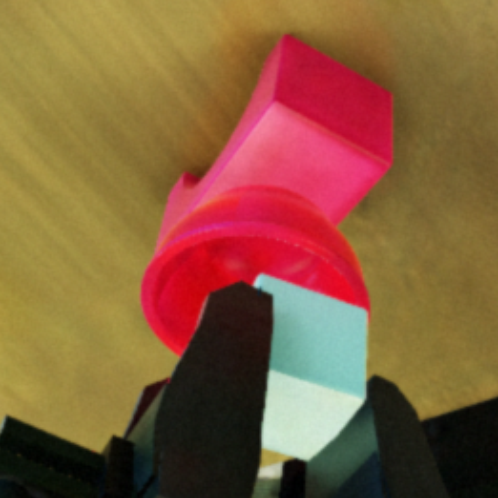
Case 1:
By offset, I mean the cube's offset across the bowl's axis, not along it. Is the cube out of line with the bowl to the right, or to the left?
right
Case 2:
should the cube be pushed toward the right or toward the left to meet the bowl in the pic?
toward the left
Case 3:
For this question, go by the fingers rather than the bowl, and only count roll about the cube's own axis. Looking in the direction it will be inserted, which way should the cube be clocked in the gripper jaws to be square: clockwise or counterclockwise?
Clockwise
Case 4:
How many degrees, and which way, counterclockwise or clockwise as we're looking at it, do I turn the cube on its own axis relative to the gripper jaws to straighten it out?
8 degrees clockwise
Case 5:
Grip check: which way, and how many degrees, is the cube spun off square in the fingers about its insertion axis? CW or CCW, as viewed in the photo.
CCW 8°
